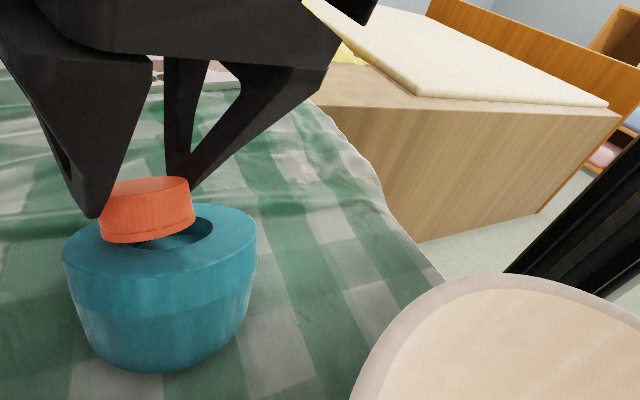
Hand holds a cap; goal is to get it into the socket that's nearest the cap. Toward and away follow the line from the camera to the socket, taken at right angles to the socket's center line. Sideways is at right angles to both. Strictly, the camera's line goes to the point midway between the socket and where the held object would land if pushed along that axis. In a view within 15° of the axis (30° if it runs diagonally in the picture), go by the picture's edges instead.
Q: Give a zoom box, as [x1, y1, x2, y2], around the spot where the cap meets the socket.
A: [70, 130, 290, 350]
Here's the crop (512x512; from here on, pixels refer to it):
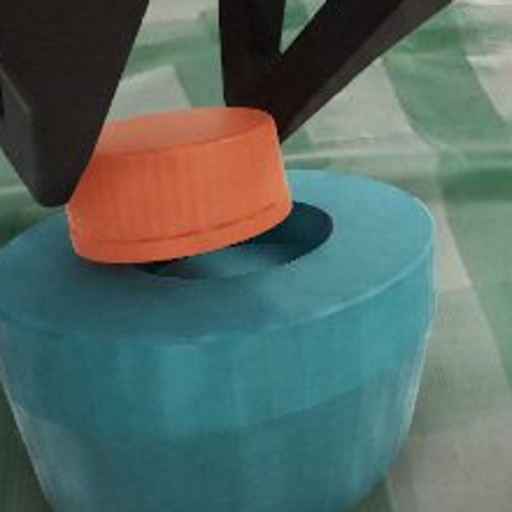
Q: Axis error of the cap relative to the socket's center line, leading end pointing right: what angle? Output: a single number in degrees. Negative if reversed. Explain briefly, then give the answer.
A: Leading end at [188, 221]
10 mm back along its center line: [176, 165]
If it were straight, that would be at [181, 165]
The difference has a component of 4.9 px left
At about 6.85 px/mm, that's 4.9 / 6.85 = 0.7 mm
Its rear end leans asin(0.7 / 10) = 4° that way, so its leading end points right
Final answer: 4
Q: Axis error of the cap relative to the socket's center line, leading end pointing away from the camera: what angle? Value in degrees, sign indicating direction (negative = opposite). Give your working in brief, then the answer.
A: If it were straight, the cap would be seen about 68° from end-on
It's seen about 72° from end-on
Its rear end leans 72 - 68 = 4° away from the camera, so its leading end points towards the camera
Final answer: -4
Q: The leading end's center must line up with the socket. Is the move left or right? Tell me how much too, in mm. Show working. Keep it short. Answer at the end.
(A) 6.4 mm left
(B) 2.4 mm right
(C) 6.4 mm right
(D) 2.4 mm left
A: Leading end at [188, 221], socket at [232, 233]
Gap along the axis ≈ 3.5 mm
Pushed straight in, it lands at [191, 240]
Its miss has a component of 41.2 px left
Scale that way ≈ 6.46 px/mm
Offset = 41.2 / 6.46 = 6.4 mm
Final answer: C
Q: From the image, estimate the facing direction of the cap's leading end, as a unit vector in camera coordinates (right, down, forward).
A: [0.05, 0.96, 0.29]
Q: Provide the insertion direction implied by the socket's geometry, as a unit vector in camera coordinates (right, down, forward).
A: [-0.05, 0.95, 0.32]
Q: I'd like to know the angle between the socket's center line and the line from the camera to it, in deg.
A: 67 degrees
